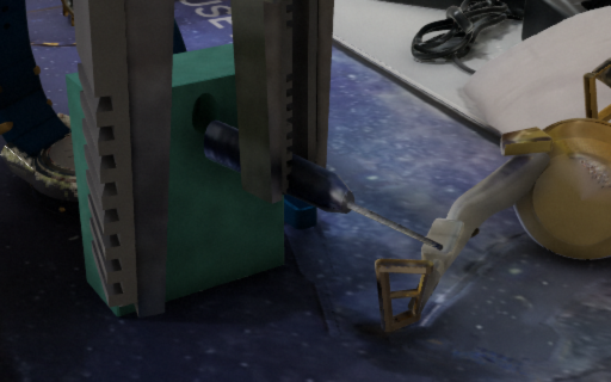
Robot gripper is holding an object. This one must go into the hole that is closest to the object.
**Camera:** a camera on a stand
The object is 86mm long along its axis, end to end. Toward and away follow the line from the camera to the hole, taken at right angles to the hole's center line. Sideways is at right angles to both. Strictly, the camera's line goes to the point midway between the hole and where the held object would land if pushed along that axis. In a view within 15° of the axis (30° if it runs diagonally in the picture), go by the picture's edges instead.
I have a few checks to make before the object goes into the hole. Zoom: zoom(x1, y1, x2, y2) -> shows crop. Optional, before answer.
zoom(170, 80, 340, 250)
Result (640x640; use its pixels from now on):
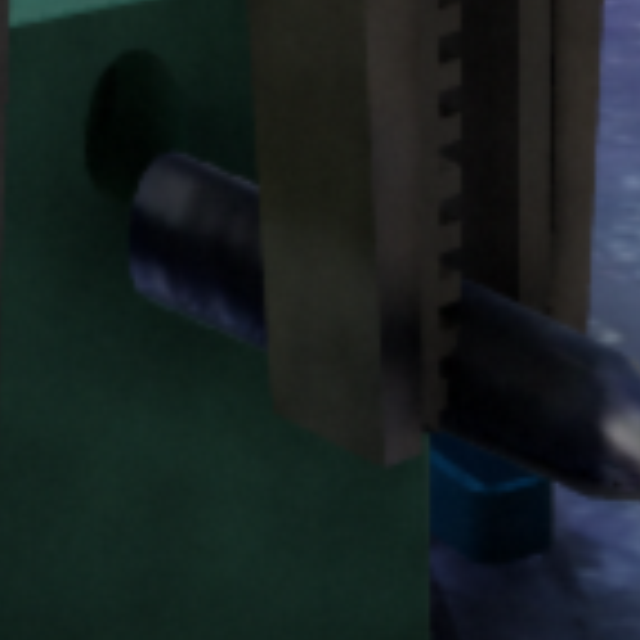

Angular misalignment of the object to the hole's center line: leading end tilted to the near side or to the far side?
near side

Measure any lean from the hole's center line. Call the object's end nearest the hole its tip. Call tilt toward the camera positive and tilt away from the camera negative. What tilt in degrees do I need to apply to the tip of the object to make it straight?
-8.4°

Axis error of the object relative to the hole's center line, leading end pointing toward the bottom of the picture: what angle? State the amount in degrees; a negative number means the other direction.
8.0

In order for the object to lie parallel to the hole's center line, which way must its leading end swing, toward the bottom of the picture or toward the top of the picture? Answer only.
up
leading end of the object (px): (164, 224)
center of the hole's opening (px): (135, 127)
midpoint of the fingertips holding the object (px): (429, 385)
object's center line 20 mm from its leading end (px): (335, 301)
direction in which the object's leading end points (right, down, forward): [-0.70, -0.32, 0.64]
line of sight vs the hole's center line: 34.0°
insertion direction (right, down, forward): [-0.54, -0.38, 0.75]
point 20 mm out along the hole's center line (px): (259, 212)
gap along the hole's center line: 7.8 mm
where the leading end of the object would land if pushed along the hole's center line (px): (118, 191)
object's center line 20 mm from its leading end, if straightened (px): (291, 316)
